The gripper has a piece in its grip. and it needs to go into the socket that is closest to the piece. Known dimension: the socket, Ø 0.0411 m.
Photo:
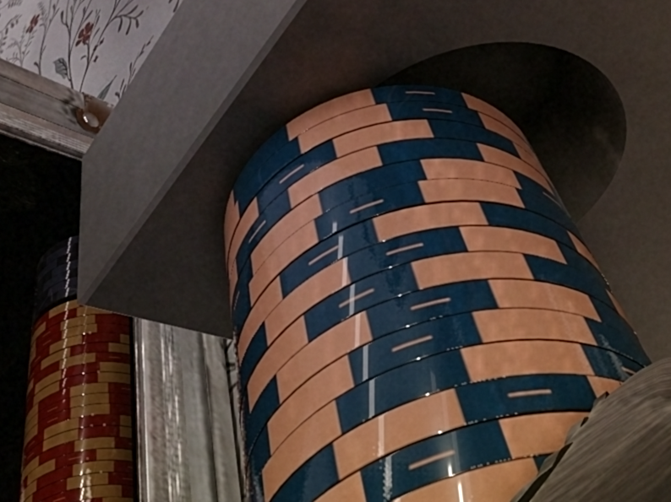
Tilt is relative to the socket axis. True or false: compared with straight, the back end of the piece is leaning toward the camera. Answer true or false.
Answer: true
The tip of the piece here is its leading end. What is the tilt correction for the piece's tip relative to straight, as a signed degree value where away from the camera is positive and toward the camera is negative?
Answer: -7°
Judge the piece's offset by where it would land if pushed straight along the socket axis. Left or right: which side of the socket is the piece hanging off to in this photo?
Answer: left
